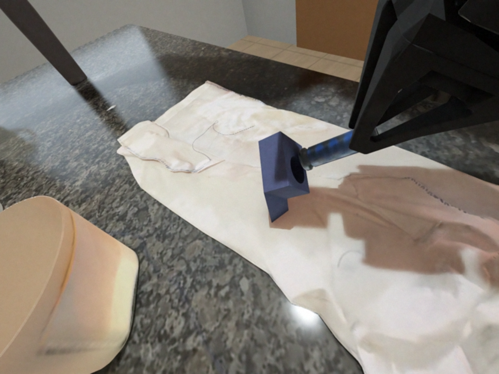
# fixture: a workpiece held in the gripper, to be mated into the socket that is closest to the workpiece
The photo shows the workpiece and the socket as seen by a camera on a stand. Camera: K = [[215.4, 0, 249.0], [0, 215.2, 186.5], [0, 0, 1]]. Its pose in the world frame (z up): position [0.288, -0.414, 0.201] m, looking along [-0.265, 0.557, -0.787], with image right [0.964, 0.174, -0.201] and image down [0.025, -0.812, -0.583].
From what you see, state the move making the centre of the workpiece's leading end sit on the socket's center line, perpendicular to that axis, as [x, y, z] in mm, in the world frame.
[-2.1, -13.4, 4.1]
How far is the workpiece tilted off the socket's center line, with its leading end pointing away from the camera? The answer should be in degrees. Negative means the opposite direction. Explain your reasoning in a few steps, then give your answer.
If it were straight, the workpiece would be seen about 69° from end-on
It's seen about 69° from end-on
Its tail end leans 69 - 69 = 0°
So: 0
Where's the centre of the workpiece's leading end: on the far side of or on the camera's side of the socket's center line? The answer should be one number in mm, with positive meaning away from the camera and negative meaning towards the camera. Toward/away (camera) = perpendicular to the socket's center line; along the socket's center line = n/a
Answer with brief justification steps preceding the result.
Leading end at [303, 160], socket at [297, 169]
Gap along the axis ≈ 2.8 mm
Pushed straight in, it lands at [300, 161]
Its miss has a component of 5.7 px away from the camera
Scale that way ≈ 0.45 px/mm
Offset = 5.7 / 0.45 = 12.7 mm
So: +12.7
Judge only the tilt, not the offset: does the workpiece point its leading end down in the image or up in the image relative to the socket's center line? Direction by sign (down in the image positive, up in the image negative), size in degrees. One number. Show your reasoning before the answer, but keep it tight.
Leading end at [303, 160]
50 mm back along its center line: [365, 137]
If it were straight, that would be at [365, 139]
The difference has a component of 1.4 px up in the image
At about 1.35 px/mm, that's 1.4 / 1.35 = 1.0 mm
Its tail end leans asin(1.0 / 50) = 1° that way, so its leading end points down in the image
So: +1
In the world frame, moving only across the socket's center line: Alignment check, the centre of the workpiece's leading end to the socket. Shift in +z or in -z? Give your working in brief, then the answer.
Move down in the image ≈ 6.1 mm, along [0.32, -0.70, -0.63]
Move away from the camera ≈ -12.8 mm, along [0.32, 0.71, -0.63]
z: 6.1 × -0.63 + -12.8 × -0.63 = 4.2 mm
So: +z
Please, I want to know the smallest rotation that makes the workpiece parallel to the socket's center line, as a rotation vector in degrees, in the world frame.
[0, 1, -1]
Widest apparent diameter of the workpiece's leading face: 23 px
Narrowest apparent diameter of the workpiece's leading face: 9 px
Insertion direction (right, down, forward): [-0.77, 0.24, 0.59]
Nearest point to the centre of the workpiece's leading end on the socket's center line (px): [300, 168]
